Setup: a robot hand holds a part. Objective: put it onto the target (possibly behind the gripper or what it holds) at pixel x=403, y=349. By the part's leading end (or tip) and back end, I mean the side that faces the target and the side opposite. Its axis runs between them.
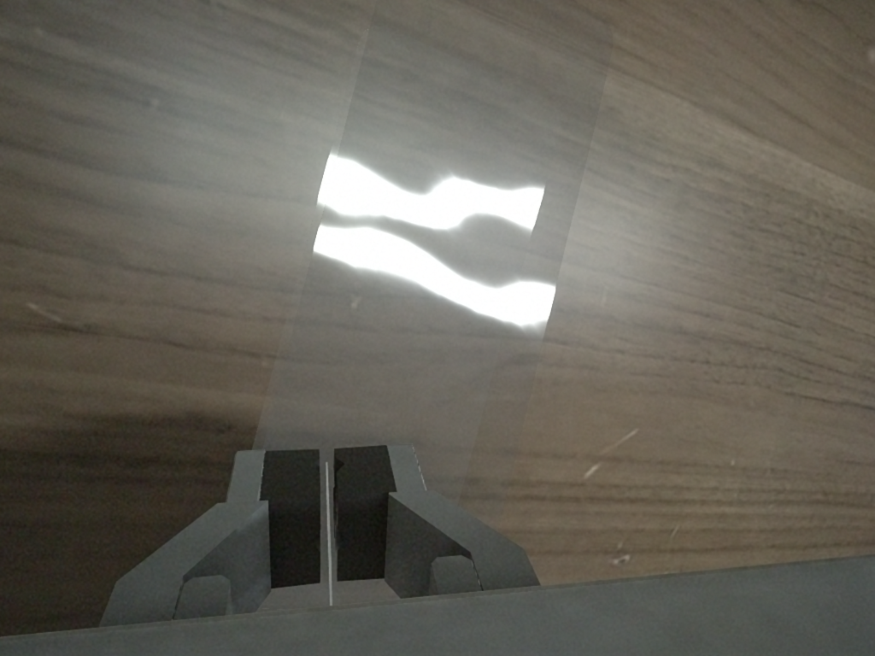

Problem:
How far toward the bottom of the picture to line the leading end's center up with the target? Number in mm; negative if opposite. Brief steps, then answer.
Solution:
Leading end at [440, 284], target at [403, 349]
Gap along the axis ≈ 21.1 mm
Pushed straight on, it lands at [408, 279]
Its miss has a component of 68.3 px toward the top of the picture
Scale that way ≈ 3.81 px/mm
Offset = 68.3 / 3.81 = 17.9 mm
Final answer: +17.9
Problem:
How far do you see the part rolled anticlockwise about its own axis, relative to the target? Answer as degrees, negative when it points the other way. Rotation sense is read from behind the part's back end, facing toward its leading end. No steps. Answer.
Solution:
-1
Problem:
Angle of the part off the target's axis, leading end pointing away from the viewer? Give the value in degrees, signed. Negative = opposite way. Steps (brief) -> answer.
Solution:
Leading end at [440, 284]
30 mm back along its center line: [503, 282]
If it were straight, that would be at [503, 294]
The difference has a component of 3.1 px toward the viewer
At about 4.78 px/mm, that's 3.1 / 4.78 = 0.6 mm
Its back end leans asin(0.6 / 30) = 1° that way, so its leading end points away from the viewer
Final answer: +1
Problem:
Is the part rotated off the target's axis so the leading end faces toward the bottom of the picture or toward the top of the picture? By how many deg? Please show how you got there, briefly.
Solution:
Leading end at [440, 284]
30 mm back along its center line: [503, 282]
If it were straight, that would be at [503, 294]
The difference has a component of 11.9 px toward the top of the picture
At about 5.42 px/mm, that's 11.9 / 5.42 = 2.2 mm
Its back end leans asin(2.2 / 30) = 4° that way, so its leading end points toward the bottom of the picture
Final answer: down, 4 deg
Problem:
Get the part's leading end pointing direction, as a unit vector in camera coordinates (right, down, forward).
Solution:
[-0.39, -0.05, 0.92]
